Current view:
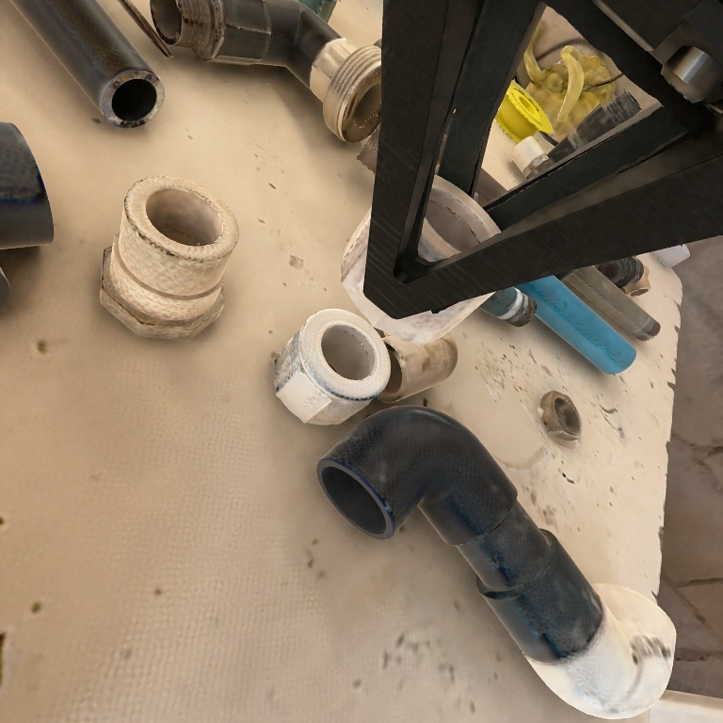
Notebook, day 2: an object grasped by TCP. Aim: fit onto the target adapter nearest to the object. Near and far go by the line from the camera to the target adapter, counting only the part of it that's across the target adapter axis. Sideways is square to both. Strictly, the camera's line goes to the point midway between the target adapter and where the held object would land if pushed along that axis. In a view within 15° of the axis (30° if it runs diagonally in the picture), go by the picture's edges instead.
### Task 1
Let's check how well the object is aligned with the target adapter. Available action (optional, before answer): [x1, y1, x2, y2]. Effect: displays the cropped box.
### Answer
[280, 120, 590, 430]
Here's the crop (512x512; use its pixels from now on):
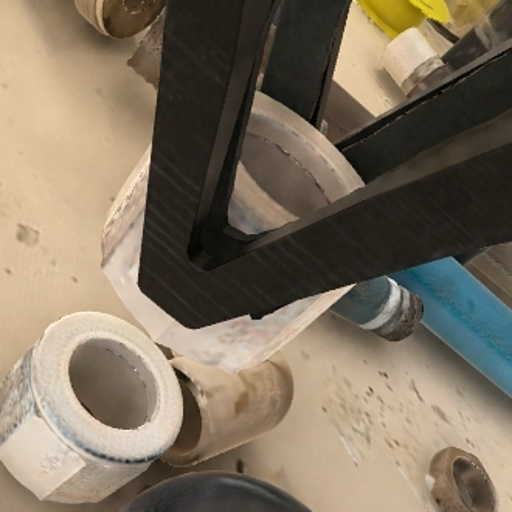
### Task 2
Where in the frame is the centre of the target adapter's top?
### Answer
[114, 382]
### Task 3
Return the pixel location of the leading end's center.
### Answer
[194, 281]
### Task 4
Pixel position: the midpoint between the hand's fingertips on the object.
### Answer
[228, 240]
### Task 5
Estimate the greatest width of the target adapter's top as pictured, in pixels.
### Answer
172 px
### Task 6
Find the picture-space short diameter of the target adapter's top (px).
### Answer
126 px
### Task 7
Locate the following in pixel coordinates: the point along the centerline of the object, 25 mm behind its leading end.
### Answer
[285, 178]
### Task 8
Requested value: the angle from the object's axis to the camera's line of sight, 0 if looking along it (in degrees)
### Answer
55°
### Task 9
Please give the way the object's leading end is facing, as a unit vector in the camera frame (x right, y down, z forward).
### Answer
[-0.49, 0.50, 0.71]
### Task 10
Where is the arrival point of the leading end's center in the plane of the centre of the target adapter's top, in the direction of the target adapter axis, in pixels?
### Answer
[97, 375]
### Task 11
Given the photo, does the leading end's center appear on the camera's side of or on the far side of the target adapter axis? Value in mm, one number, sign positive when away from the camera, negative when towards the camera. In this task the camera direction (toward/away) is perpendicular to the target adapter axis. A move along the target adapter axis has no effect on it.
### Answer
-2.2
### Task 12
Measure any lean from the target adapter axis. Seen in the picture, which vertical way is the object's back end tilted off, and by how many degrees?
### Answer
Up, 4°
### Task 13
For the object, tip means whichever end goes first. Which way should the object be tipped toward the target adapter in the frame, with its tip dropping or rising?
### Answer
rising
